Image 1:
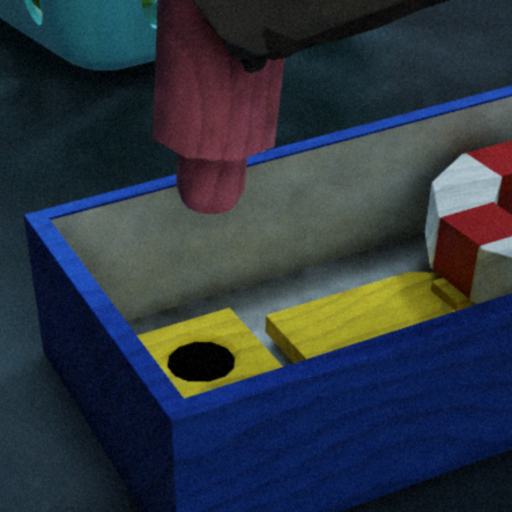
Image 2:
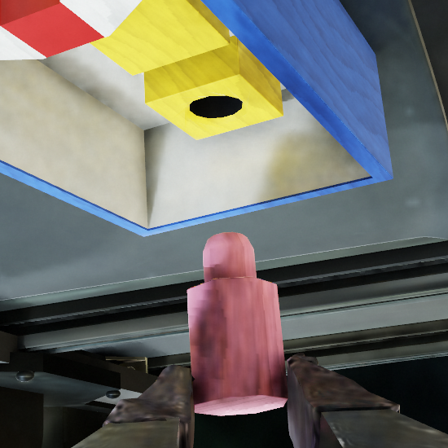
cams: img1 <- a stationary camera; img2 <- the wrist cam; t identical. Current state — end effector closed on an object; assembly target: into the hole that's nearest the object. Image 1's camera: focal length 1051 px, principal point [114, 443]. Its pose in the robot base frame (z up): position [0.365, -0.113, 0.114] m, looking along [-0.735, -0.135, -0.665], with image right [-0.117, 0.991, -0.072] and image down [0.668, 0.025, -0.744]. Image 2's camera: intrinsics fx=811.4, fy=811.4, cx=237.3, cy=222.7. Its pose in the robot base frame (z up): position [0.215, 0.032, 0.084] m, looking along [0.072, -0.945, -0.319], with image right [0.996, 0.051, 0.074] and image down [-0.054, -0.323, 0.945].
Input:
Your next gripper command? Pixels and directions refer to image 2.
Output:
Swing the object's rear end 5° away from the camera, pivoting on its leading end. Move the object 2 mm away from the camera. Then guide it straight in.

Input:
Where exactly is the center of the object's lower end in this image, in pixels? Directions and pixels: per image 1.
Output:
[209, 202]

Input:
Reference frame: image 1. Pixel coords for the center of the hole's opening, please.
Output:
[201, 357]

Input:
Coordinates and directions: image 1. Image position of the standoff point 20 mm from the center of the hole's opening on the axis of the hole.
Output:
[198, 254]

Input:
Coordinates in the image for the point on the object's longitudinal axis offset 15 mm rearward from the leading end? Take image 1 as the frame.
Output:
[216, 106]

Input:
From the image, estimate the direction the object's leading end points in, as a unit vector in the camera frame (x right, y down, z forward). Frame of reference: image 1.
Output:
[-0.01, 0.74, 0.67]

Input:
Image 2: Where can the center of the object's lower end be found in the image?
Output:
[227, 239]

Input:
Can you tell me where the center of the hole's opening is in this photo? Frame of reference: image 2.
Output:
[216, 110]

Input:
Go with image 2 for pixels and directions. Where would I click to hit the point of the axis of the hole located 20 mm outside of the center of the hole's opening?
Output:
[222, 198]

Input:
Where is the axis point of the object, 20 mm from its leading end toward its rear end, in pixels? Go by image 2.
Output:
[234, 337]

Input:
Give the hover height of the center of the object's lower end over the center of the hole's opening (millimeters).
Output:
29

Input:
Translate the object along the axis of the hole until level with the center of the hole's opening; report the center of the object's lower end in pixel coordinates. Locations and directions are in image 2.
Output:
[217, 106]

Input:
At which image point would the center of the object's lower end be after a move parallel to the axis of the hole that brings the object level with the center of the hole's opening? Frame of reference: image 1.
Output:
[211, 357]
